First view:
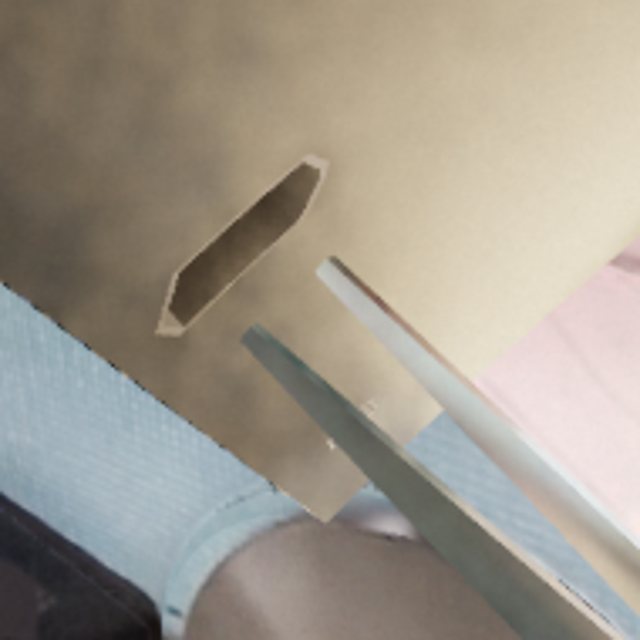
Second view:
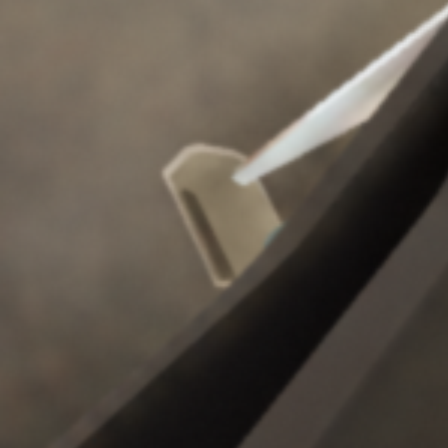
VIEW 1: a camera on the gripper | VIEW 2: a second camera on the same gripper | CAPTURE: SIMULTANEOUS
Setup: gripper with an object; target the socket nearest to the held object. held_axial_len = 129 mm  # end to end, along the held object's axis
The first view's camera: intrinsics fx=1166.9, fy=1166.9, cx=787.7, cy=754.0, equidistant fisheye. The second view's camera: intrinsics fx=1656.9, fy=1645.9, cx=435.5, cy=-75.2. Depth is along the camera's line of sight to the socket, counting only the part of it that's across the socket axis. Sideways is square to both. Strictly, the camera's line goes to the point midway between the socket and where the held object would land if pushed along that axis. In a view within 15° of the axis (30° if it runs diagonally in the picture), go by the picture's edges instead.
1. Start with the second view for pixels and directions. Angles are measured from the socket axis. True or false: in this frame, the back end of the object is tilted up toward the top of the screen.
True
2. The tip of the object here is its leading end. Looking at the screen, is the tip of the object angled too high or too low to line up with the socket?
Too low
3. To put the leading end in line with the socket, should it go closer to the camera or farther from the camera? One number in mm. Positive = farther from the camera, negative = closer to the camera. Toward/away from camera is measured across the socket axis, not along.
-0.3
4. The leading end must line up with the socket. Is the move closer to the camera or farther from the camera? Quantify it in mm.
0.3 mm closer
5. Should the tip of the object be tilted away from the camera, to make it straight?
Yes
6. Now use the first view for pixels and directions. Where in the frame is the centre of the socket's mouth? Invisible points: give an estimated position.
(240, 246)
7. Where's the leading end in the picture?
(284, 295)
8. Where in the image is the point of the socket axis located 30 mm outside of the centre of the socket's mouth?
(517, 532)
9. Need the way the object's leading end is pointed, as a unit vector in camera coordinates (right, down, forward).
[-0.69, -0.66, -0.29]
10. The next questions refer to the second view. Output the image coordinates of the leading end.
(254, 210)
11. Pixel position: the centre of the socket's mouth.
(232, 220)
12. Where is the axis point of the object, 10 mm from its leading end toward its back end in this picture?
(295, 184)
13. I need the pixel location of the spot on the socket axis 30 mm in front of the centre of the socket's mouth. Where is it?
(354, 156)
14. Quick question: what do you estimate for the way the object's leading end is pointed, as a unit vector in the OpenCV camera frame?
[-0.47, 0.39, 0.79]
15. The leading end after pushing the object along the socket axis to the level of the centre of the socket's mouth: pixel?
(235, 220)
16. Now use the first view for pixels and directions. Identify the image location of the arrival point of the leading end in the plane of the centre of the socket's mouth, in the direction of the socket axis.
(239, 249)
